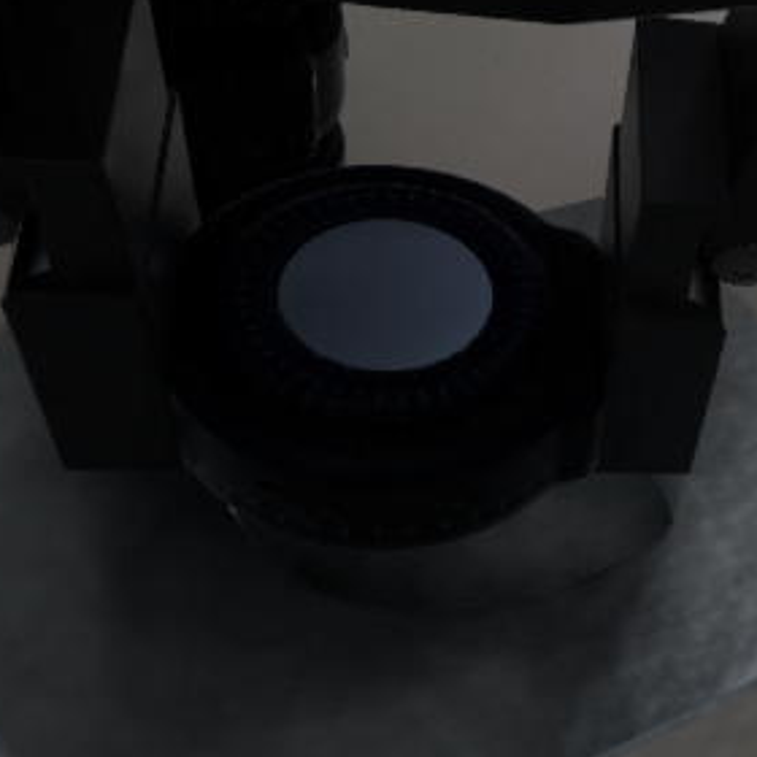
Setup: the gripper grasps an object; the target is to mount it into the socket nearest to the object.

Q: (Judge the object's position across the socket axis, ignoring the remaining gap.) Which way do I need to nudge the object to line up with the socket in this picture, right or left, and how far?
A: Right, 4 mm
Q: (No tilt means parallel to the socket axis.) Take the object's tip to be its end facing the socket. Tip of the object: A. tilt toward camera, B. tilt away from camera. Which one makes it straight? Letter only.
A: A
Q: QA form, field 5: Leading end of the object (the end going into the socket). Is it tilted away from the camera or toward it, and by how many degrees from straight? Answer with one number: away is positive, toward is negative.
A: 15°
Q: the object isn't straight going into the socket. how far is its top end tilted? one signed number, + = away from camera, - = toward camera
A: -15°
